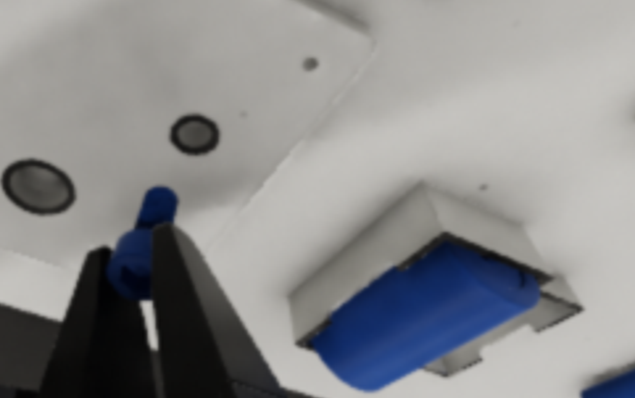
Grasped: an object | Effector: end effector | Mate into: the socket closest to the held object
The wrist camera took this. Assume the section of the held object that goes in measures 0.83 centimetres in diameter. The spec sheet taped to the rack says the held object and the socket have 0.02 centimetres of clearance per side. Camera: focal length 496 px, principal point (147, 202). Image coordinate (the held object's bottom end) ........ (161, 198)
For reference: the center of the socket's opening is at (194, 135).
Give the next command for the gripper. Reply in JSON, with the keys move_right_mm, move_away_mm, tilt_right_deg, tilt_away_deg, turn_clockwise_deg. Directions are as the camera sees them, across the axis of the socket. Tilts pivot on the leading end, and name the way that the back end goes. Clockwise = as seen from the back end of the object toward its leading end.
{"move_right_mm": 7.2, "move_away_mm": -7.4, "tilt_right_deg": 6, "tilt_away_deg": 10, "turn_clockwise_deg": 0}
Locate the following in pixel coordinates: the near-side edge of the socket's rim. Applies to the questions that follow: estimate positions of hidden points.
(196, 121)
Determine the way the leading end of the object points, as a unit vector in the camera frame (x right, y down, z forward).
[0.18, -0.55, 0.82]
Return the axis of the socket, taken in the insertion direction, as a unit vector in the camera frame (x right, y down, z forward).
[0.09, -0.70, 0.71]
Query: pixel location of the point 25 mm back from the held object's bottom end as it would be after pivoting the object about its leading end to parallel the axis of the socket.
(153, 282)
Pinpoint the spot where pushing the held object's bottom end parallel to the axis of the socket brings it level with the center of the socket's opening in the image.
(165, 156)
